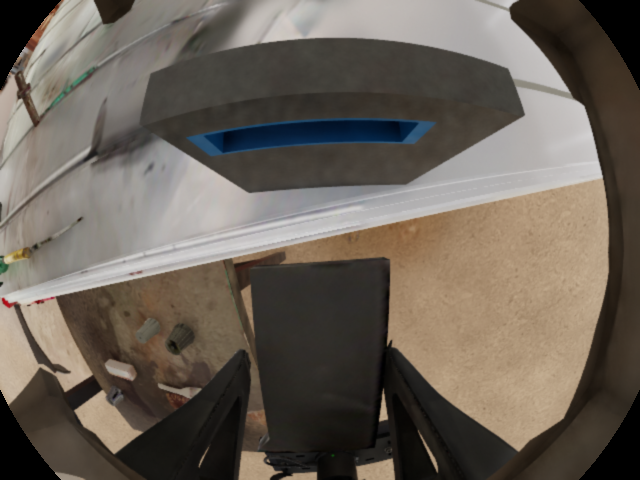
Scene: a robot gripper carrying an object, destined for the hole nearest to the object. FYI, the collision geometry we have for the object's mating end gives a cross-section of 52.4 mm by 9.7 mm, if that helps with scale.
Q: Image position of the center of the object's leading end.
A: [319, 263]

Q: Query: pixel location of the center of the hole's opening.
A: [311, 133]

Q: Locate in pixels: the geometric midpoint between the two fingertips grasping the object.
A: [316, 360]

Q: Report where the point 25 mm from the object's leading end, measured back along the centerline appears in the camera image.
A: [324, 325]

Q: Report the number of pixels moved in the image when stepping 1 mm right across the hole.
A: 3.6

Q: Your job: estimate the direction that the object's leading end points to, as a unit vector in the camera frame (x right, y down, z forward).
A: [-0.07, -1.00, -0.03]

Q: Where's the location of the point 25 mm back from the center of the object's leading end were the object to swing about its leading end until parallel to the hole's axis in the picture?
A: [323, 325]

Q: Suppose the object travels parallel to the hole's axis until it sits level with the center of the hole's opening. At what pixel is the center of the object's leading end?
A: [313, 162]

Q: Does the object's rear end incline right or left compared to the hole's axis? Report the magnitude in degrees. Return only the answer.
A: 0 deg

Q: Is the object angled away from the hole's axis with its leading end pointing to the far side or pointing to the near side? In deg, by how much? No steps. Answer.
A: 1 deg to the near side

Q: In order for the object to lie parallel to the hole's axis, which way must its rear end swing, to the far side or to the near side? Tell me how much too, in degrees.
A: 1 deg to the near side

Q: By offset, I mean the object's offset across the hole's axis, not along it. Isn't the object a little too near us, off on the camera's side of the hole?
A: No

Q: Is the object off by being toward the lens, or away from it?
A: Away from the lens, 27.9 mm.

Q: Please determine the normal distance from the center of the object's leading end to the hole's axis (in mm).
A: 27.9
